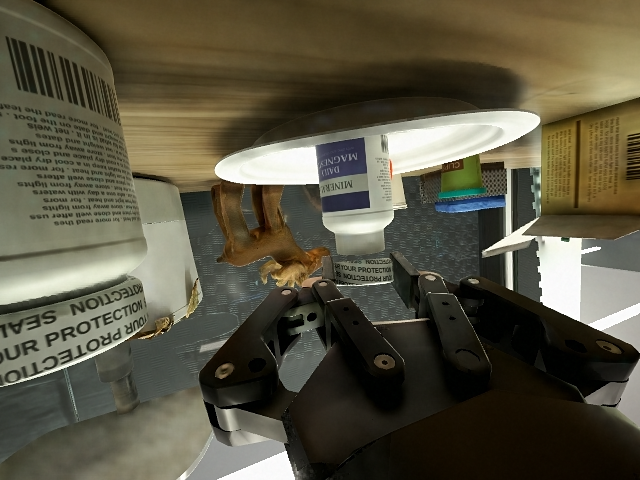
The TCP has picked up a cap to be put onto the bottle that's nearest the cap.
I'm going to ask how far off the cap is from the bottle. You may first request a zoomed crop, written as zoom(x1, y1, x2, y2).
zoom(310, 200, 410, 300)
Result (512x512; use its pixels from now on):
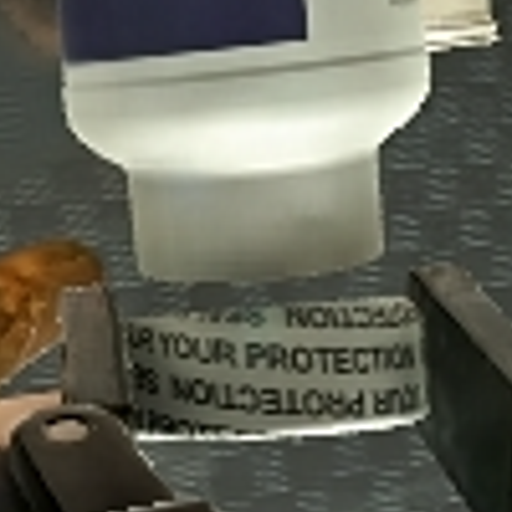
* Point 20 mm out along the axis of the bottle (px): (272, 405)
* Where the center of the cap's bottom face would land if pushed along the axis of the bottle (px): (259, 259)
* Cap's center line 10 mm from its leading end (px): (270, 385)
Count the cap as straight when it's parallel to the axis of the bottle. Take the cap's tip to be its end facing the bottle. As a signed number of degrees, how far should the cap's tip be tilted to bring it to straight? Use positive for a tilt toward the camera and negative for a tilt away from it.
+13°
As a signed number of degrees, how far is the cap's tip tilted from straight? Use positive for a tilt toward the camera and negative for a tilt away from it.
-13°
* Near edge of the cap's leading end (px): (263, 306)
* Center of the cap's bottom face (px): (263, 308)
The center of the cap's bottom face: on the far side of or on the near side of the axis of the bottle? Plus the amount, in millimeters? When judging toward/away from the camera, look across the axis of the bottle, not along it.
Can't tell exactly from this view: somewhere between 12.0 mm to the near side and 4.0 mm to the far side. I'd look again from closer, or from another side.
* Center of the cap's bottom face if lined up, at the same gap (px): (263, 308)
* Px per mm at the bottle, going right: 7.7
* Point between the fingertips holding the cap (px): (257, 342)
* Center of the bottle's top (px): (258, 259)
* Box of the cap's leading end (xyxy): [117, 296, 414, 320]
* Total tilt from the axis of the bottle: 13°
